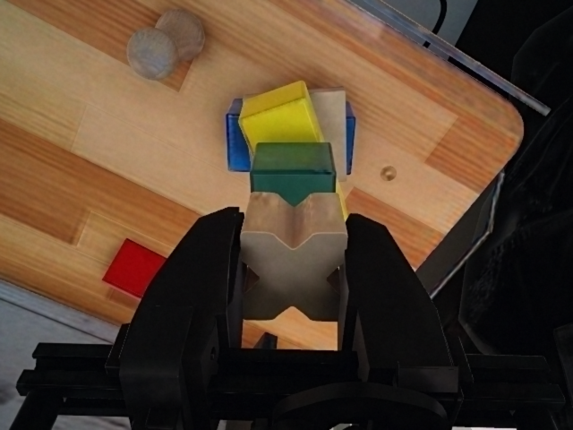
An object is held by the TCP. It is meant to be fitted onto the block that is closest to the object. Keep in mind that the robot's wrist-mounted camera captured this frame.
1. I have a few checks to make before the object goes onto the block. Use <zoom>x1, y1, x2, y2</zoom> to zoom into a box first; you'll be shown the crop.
<zoom>120, 50, 410, 340</zoom>
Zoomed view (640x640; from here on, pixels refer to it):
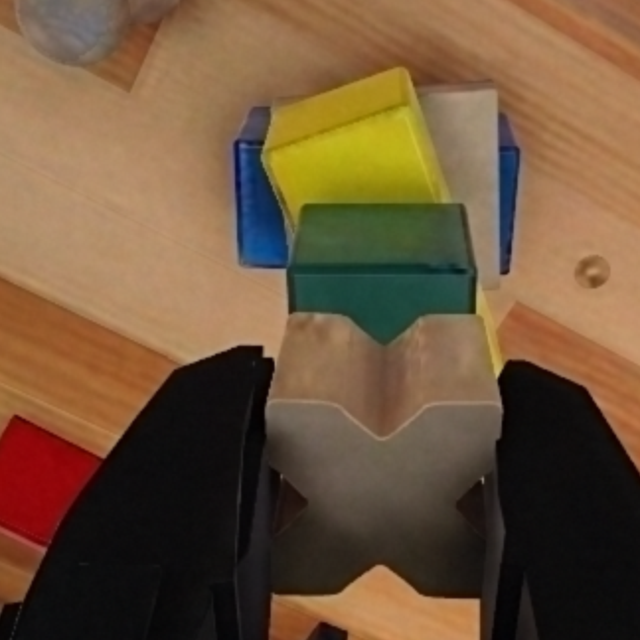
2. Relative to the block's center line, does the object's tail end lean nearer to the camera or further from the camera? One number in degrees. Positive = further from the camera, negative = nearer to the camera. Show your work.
If it were straight, the object would be seen about 31° from end-on
It's seen about 26° from end-on
Its tail end leans 31 - 26 = 5° nearer to the camera, so its leading end points further from the camera
Answer: -5
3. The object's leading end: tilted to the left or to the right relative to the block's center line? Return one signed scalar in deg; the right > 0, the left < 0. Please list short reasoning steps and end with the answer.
Leading end at (383, 401)
20 mm back along its center line: (381, 481)
If it were straight, that would be at (382, 492)
The difference has a component of 1.0 px to the left
At about 8.99 px/mm, that's 1.0 / 8.99 = 0.1 mm
Its tail end leans asin(0.1 / 20) = 0° that way
Answer: 0
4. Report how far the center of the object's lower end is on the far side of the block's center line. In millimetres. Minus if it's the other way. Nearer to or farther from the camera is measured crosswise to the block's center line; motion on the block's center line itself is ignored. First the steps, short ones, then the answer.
Leading end at (383, 401), block at (381, 351)
Gap along the axis ≈ 31.8 mm
Pushed straight on, it lands at (384, 296)
Its miss has a component of 55.2 px nearer to the camera
Scale that way ≈ 5.7 px/mm
Offset = 55.2 / 5.7 = 9.7 mm
Answer: -9.7
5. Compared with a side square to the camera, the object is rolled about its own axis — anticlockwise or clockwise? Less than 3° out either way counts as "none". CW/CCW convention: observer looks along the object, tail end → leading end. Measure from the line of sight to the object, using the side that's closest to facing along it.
none
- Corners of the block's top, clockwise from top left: (284, 268), (478, 267), (471, 428), (293, 428)
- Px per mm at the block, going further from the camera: 5.5
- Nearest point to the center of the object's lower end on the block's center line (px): (380, 464)
